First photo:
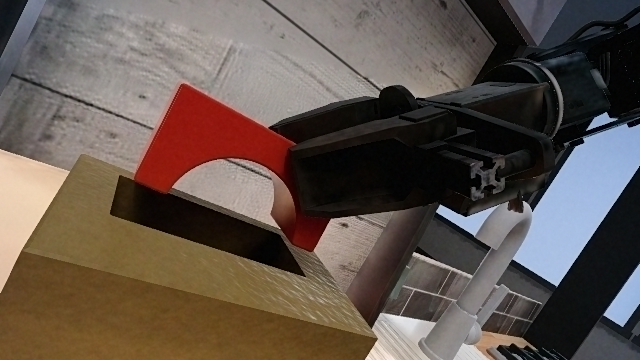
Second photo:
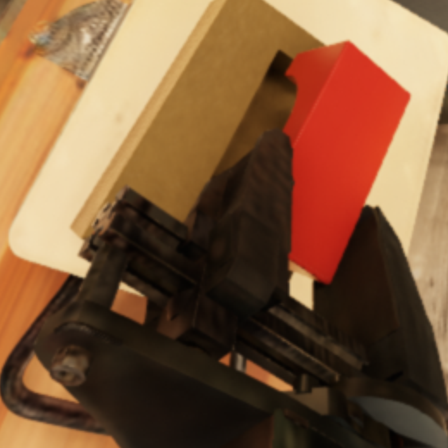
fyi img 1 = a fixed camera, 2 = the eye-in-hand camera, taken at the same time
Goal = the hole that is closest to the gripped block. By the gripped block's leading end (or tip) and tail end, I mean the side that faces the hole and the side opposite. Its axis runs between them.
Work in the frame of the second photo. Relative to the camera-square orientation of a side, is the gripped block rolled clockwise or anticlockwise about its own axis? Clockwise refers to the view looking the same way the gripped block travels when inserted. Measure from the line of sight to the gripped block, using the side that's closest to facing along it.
clockwise
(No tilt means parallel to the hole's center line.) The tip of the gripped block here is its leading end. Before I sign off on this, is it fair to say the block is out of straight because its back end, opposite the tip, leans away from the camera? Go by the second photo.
Yes
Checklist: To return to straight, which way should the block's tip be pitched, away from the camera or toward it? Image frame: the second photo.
The tip should be pitched 3° away from the camera.
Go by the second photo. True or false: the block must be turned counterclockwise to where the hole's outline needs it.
True
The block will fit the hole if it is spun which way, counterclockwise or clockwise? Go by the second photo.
counterclockwise
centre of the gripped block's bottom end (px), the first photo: (226, 207)
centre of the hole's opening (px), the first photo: (214, 226)
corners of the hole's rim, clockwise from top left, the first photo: (119, 174), (279, 234), (306, 277), (109, 214)
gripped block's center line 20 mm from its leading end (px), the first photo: (254, 155)
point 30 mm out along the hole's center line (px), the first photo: (256, 150)
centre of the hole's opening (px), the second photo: (275, 153)
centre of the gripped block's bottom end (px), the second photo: (285, 152)
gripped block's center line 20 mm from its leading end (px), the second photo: (319, 154)
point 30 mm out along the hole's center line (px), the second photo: (321, 151)
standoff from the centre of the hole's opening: 8 mm
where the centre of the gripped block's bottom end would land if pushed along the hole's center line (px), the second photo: (274, 153)
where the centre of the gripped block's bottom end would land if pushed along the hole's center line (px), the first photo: (215, 227)
